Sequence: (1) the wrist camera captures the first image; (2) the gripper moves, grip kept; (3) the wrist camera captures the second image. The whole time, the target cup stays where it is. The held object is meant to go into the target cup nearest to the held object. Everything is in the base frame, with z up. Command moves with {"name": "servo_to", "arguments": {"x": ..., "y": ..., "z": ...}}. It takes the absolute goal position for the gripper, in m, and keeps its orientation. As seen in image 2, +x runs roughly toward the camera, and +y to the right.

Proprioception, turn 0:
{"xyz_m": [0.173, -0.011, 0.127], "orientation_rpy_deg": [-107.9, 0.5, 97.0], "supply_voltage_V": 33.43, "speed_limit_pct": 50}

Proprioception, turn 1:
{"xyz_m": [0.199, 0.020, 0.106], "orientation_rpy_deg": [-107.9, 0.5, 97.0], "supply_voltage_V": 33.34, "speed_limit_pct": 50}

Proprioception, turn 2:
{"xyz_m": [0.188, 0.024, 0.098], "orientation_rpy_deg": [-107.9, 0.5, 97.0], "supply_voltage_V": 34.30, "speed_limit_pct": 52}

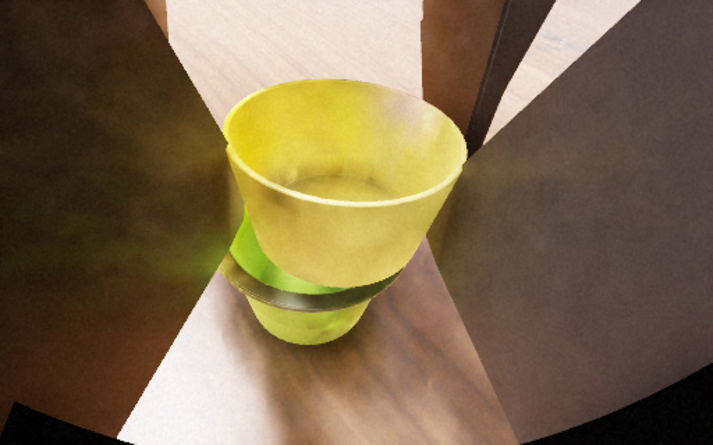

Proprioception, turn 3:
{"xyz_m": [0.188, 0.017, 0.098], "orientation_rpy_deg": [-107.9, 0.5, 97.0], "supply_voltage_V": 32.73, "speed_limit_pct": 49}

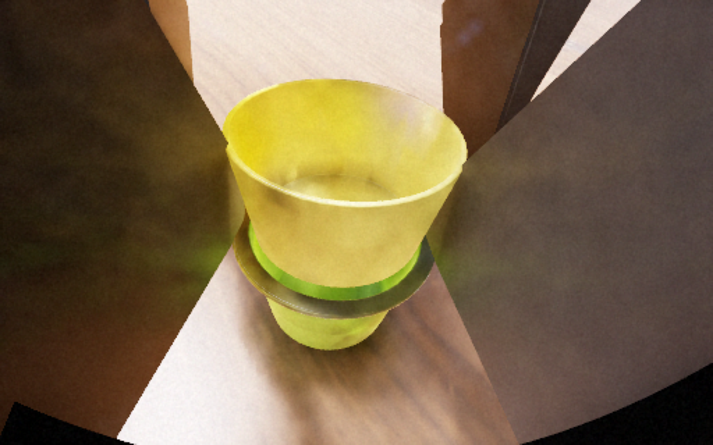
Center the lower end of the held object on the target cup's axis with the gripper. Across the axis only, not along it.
{"name": "servo_to", "arguments": {"x": 0.184, "y": 0.016, "z": 0.098}}
